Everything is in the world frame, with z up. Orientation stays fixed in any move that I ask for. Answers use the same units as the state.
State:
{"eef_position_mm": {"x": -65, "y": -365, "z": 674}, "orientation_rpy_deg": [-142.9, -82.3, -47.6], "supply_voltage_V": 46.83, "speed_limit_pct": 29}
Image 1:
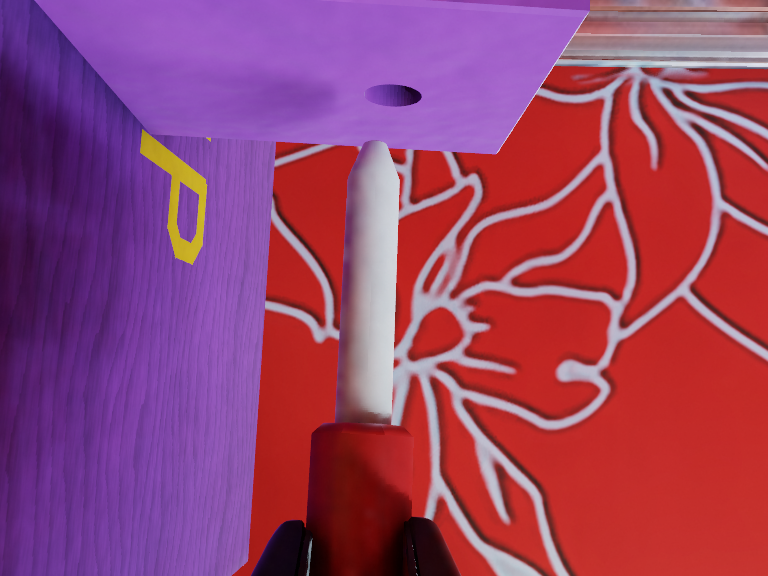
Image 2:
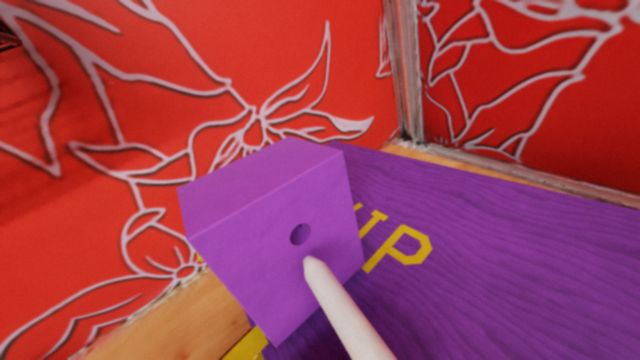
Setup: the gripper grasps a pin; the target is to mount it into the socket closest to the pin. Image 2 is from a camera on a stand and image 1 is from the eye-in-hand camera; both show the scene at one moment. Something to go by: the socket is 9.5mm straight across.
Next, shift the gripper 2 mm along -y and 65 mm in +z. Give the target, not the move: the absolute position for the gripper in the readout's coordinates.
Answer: {"x": -65, "y": -367, "z": 739}
